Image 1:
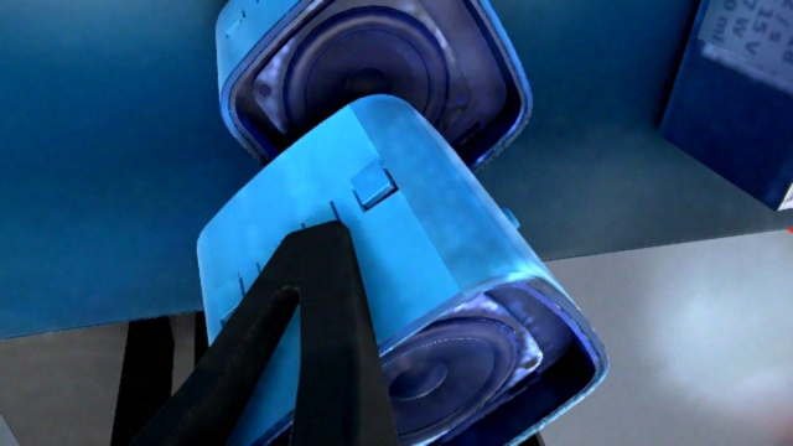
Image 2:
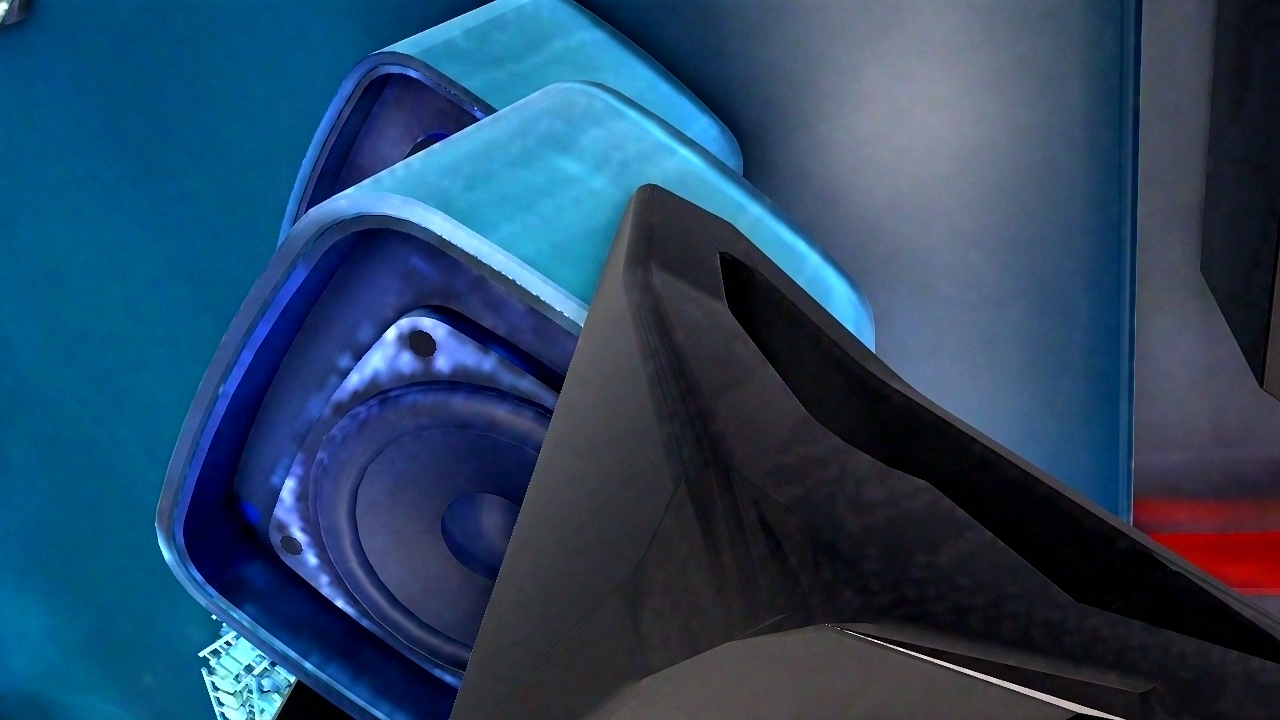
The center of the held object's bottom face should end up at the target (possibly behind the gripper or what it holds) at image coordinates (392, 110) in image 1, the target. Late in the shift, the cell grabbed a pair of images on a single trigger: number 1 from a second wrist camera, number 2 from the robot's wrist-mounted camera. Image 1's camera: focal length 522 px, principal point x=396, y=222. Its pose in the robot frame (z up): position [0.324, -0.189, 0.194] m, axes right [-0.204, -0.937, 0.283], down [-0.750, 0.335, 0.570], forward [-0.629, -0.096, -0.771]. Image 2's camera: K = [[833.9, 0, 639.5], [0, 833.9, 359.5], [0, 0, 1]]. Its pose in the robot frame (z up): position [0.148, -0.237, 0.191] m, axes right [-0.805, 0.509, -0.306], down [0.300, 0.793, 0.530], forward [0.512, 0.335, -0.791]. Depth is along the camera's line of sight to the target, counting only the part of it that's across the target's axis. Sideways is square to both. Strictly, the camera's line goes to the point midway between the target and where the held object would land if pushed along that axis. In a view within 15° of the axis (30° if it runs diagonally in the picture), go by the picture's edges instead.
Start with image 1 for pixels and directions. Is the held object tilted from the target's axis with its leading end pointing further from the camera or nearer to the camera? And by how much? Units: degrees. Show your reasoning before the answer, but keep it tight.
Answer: If it were straight, the held object would be seen about 38° from end-on
It's seen about 45° from end-on
Its tail end leans 45 - 38 = 7° further from the camera, so its leading end points nearer to the camera
So: nearer, 7°

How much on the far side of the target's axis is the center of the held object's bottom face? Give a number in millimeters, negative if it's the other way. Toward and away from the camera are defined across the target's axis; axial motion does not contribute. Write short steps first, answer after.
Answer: Image 1: leading end at x=355, y=229, target at x=392, y=110
Image 2: leading end at x=618, y=334, target at x=454, y=283
Let g be the gap along the axis, d the offset away from image 1's camera, and s the offset to the right in image 1
s ≈ -24.7 mm
In image 1 it looks 22.3 mm out along the axis: 0.48 g + 0.86 d + 0.15 s = 22.3
In image 2 it looks -14.5 mm out along the axis: 0.66 g - 0.75 d - 0.05 s = -14.5
Solving: g = 6.4 mm, d = 26.6 mm
So: 26.6

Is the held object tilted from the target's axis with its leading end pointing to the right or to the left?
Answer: left
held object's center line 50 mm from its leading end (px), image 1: x=419, y=367
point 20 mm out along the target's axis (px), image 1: x=414, y=143
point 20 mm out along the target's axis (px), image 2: x=401, y=335
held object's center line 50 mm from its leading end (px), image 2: x=518, y=499
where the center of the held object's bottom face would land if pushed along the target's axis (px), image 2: x=629, y=316
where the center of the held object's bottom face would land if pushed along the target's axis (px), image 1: x=351, y=217
